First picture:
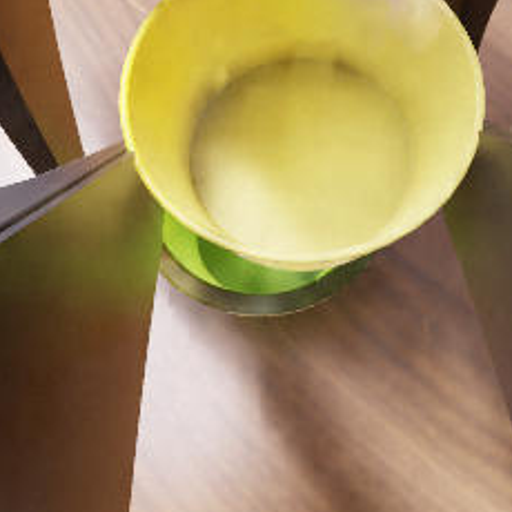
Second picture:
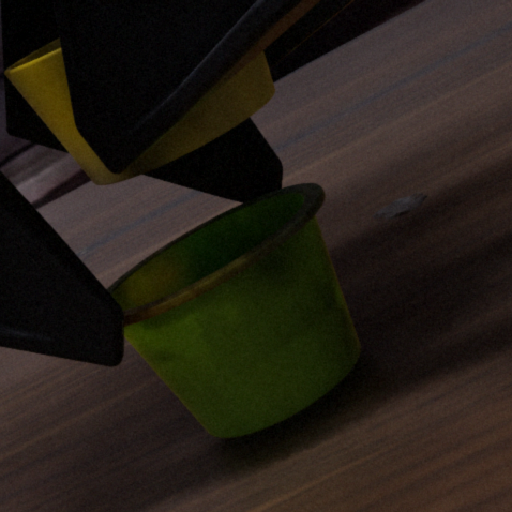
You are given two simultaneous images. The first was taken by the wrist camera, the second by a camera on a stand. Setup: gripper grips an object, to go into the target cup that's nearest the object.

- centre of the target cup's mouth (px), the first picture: (259, 186)
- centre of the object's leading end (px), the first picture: (301, 155)
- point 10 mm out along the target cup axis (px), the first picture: (257, 167)
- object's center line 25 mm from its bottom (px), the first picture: (302, 89)
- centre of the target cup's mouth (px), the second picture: (204, 249)
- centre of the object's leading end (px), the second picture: (185, 135)
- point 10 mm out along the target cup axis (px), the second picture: (180, 208)
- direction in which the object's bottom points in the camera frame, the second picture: [0.43, 0.84, 0.34]
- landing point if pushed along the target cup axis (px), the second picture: (236, 227)
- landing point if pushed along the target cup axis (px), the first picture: (299, 200)
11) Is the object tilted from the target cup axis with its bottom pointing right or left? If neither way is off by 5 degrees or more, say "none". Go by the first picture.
none
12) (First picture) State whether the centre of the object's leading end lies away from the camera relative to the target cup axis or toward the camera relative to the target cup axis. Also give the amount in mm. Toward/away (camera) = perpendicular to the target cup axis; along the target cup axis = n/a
toward, 3.5 mm
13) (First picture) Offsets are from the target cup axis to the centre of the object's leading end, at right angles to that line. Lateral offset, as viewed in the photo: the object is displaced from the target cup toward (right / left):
Right
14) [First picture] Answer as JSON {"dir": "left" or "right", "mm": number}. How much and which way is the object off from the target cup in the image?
{"dir": "right", "mm": 8.1}
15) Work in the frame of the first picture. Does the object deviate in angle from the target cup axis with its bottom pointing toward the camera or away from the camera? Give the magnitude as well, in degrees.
away, 3 degrees
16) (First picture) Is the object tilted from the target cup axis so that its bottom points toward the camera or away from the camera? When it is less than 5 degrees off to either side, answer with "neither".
neither
